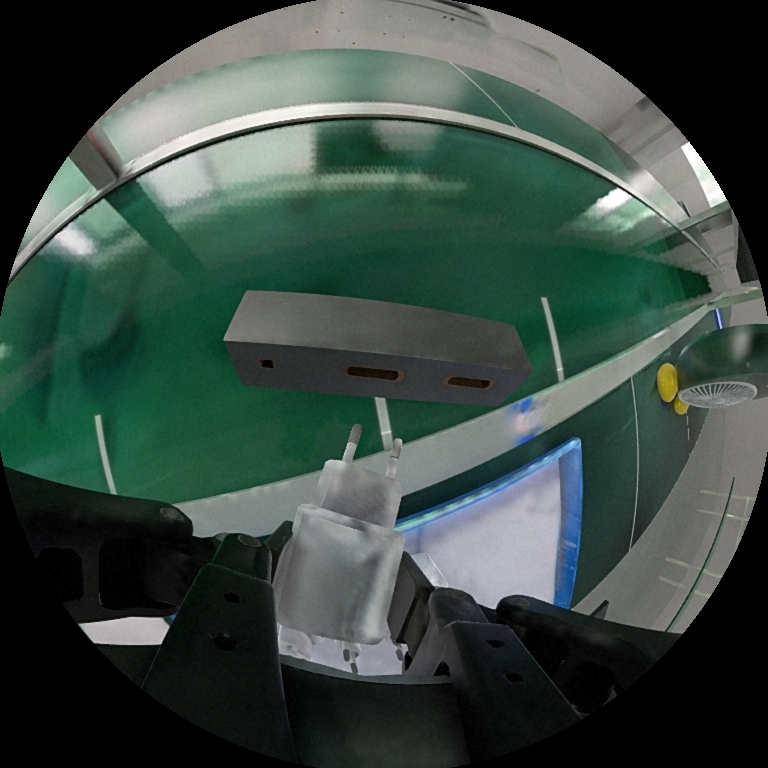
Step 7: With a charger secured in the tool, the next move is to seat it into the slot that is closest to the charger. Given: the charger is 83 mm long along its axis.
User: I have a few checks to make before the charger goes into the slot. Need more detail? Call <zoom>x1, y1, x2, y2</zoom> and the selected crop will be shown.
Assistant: <zoom>180, 270, 510, 600</zoom>
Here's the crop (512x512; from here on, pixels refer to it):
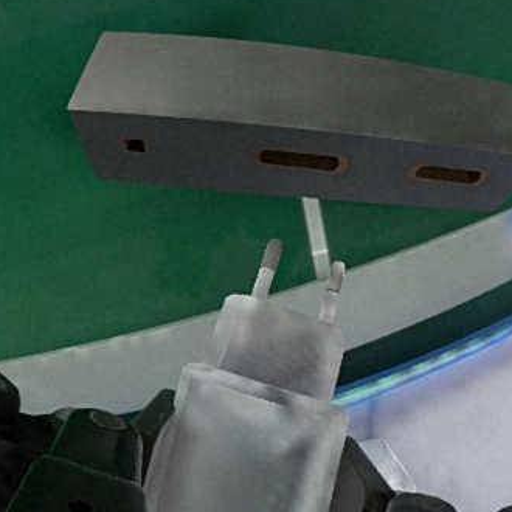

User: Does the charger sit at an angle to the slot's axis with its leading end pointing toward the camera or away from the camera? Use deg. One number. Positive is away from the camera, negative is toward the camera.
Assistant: 2

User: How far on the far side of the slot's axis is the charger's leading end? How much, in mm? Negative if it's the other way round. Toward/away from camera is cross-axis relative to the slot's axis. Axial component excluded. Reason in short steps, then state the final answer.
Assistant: Leading end at (308, 251), slot at (299, 160)
Gap along the axis ≈ 34.8 mm
Pushed straight in, it lands at (307, 148)
Its miss has a component of 11.3 px toward the camera
Scale that way ≈ 1.83 px/mm
Offset = 11.3 / 1.83 = 6.2 mm
=> -6.2

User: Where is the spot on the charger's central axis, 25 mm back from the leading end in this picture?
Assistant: (284, 337)

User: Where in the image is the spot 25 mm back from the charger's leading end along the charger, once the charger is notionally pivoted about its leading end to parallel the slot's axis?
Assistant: (310, 341)

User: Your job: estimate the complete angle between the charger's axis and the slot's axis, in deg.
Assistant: 15
